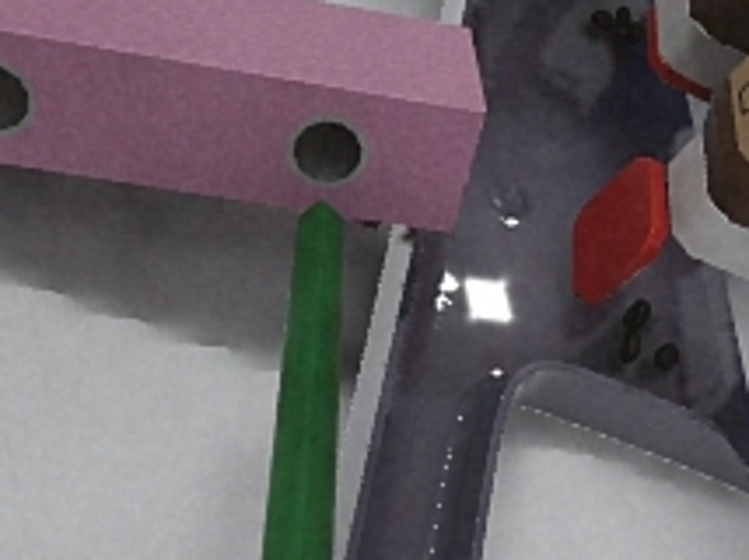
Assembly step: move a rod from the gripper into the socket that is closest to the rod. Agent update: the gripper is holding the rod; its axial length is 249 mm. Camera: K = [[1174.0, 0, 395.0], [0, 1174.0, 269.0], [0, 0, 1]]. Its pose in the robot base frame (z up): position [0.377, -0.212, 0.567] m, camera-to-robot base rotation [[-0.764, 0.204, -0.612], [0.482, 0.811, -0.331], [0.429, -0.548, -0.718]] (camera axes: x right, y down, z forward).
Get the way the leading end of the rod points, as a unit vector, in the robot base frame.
[-0.61, -0.73, -0.31]
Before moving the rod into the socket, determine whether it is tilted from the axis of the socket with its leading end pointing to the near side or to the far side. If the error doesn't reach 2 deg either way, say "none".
none
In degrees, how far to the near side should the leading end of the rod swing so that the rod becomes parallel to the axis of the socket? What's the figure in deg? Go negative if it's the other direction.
1
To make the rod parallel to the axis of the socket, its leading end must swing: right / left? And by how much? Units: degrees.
1 deg left
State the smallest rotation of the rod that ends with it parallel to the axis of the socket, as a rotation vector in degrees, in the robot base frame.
[-1, 0, 1]
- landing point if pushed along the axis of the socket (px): (324,165)
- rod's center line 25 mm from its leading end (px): (316,280)
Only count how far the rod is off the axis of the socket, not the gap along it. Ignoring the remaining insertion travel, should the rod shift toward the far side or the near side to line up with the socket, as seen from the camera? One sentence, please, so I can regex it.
It should shift toward the near side.
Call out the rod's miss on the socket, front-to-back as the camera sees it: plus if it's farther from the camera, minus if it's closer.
+3 mm
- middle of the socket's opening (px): (327,152)
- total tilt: 1 deg
